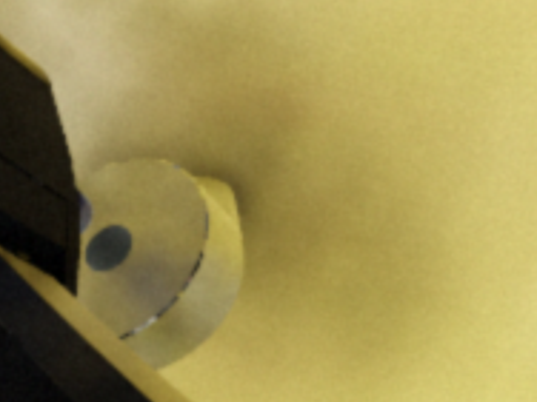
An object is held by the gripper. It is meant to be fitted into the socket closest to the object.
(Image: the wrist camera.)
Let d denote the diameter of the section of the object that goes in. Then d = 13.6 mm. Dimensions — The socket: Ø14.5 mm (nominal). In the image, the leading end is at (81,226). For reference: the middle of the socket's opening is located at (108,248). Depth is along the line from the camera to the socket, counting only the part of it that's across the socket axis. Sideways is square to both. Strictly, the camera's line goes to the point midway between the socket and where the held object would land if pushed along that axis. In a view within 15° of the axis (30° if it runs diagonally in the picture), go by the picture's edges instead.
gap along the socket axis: 7.9 mm
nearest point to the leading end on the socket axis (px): (93,236)
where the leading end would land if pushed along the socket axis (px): (95,238)
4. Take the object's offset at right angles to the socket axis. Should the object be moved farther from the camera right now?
No
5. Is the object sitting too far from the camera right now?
Yes
